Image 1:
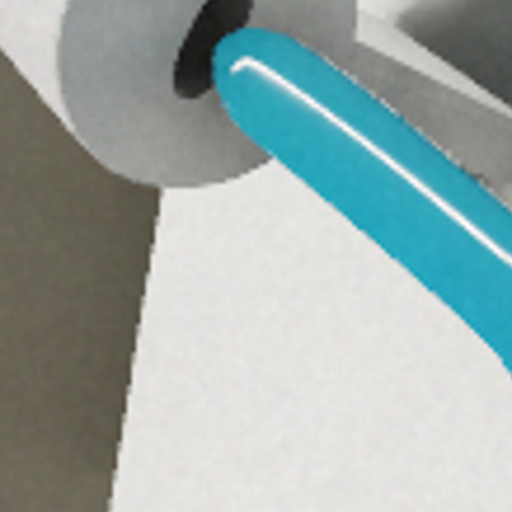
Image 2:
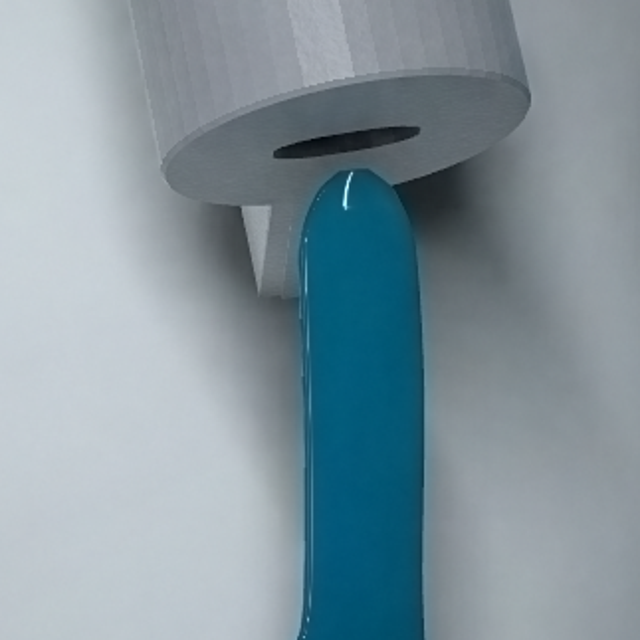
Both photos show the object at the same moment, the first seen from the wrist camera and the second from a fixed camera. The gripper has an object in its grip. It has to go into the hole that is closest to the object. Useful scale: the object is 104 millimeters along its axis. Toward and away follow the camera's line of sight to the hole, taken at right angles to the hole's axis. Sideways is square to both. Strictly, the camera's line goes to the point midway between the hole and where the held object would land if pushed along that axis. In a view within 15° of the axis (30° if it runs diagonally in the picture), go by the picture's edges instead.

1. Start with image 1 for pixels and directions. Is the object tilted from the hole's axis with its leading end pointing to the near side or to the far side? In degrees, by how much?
26° to the near side
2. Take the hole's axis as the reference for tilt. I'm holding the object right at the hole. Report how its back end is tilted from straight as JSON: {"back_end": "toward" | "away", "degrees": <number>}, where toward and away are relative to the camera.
{"back_end": "away", "degrees": 26}
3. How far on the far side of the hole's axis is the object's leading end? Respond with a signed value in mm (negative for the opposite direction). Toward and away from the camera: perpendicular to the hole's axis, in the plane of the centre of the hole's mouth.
-0.4
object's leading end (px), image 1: (223, 46)
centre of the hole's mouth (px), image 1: (213, 38)
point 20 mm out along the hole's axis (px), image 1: (294, 109)
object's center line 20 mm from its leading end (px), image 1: (350, 152)
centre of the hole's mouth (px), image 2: (346, 142)
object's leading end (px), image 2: (355, 170)
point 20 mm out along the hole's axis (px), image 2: (387, 335)
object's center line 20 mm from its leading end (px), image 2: (359, 371)
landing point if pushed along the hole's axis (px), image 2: (349, 141)
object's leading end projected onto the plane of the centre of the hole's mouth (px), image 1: (211, 36)
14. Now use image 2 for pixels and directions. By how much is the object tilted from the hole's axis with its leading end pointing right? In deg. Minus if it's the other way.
11
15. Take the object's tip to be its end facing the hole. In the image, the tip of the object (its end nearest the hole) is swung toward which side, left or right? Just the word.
right
